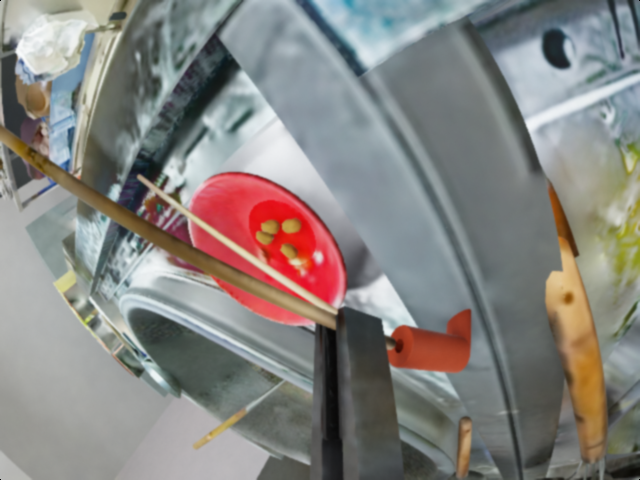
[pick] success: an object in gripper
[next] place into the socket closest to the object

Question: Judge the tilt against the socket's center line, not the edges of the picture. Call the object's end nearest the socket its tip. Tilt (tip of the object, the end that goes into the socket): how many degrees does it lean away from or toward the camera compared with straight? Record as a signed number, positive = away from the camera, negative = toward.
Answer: 14°
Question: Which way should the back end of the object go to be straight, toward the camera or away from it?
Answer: Away from the camera, by 14°.
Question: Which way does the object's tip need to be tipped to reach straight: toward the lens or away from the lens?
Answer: Toward the lens, by 14°.
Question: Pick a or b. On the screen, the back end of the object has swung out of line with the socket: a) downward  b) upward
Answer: b
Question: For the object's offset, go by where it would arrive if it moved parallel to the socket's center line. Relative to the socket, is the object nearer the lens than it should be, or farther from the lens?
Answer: Farther
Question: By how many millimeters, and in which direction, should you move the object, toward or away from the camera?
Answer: 2.9 mm toward the camera
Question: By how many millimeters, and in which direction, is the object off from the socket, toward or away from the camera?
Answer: 2.9 mm away from the camera
